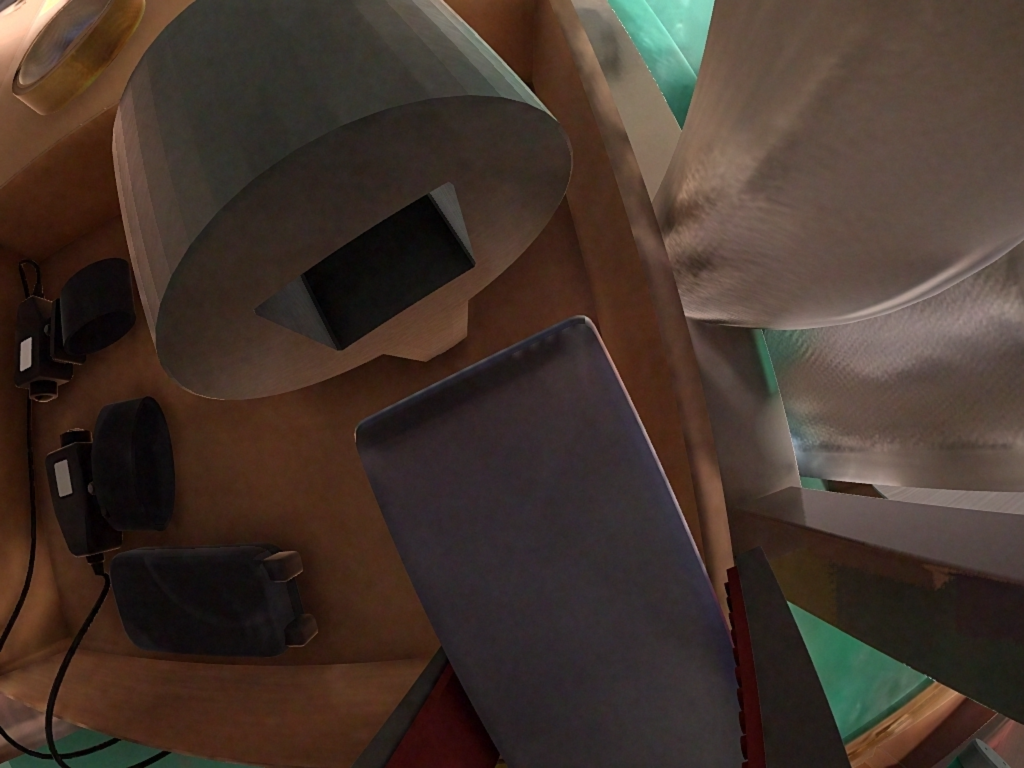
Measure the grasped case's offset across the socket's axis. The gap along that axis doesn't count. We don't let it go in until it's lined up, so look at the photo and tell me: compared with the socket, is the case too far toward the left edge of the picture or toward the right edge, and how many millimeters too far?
Toward the right edge, 8.8 mm
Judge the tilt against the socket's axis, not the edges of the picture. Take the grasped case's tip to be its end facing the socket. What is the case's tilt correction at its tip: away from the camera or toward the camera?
The tip needs 5° toward the camera.
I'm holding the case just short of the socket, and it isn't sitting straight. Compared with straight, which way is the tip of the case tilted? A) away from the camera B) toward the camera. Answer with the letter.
A
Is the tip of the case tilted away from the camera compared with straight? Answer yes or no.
yes
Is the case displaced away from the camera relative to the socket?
No
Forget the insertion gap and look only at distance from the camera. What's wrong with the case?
Too close to the camera.
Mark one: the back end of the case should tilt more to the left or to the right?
right
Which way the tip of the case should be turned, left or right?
It should be turned to the left.
